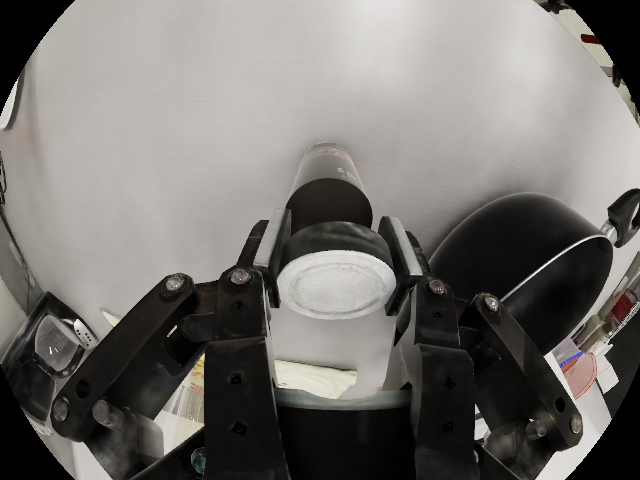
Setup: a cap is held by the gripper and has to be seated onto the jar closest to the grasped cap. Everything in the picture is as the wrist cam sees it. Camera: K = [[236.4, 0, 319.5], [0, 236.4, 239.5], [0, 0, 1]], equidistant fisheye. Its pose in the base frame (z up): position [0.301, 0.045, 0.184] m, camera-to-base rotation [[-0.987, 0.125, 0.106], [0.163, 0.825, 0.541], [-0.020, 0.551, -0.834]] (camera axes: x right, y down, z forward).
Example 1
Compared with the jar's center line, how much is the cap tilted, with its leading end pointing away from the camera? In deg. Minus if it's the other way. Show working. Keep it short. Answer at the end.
Leading end at (335, 263)
10 mm back along its center line: (336, 286)
If it were straight, that would be at (336, 282)
The difference has a component of 4.2 px farther from the camera
At about 2.12 px/mm, that's 4.2 / 2.12 = 2.0 mm
Its back end leans asin(2.0 / 10) = 12° that way, so its leading end points closer to the camera
Answer: -12
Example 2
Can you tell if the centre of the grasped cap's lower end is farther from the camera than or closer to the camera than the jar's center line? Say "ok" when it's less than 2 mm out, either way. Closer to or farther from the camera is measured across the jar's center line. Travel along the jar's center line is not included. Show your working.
Leading end at (335, 263), jar at (328, 220)
Gap along the axis ≈ 26.3 mm
Pushed straight on, it lands at (333, 227)
Its miss has a component of 6.8 px farther from the camera
Scale that way ≈ 1.92 px/mm
Offset = 6.8 / 1.92 = 3.5 mm
Answer: Farther
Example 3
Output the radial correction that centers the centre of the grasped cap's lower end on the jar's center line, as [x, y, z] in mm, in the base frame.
[1.8, -3.7, 0.0]
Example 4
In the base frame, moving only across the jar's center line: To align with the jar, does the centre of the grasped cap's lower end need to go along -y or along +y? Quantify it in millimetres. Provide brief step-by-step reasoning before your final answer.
Move right ≈ -2.2 mm, along [-0.99, 0.10, 0.00]
Move farther from the camera ≈ -3.5 mm, along [0.10, 0.99, 0.00]
y: -2.2 × 0.1 + -3.5 × 0.99 = -3.7 mm
Answer: -y, 3.7 mm
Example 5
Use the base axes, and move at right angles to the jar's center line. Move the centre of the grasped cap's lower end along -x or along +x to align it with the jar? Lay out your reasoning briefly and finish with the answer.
Move right ≈ -2.2 mm, along [-0.99, 0.10, 0.00]
Move farther from the camera ≈ -3.5 mm, along [0.10, 0.99, 0.00]
x: -2.2 × -0.99 + -3.5 × 0.1 = 1.8 mm
Answer: +x
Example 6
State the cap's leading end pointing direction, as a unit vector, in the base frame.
[-0.03, -0.20, -0.98]
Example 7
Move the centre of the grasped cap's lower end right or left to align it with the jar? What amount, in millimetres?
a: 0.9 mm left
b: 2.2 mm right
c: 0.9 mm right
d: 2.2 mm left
d
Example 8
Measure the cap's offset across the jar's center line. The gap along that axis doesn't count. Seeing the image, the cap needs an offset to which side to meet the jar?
The left
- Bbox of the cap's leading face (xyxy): [280, 221, 390, 293]
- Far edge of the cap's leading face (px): (336, 293)
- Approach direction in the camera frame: [0.02, -0.55, 0.83]
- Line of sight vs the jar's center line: 29°
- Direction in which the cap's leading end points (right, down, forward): [0.02, -0.71, 0.71]
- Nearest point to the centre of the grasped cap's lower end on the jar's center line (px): (329, 256)
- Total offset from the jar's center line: 4.1 mm
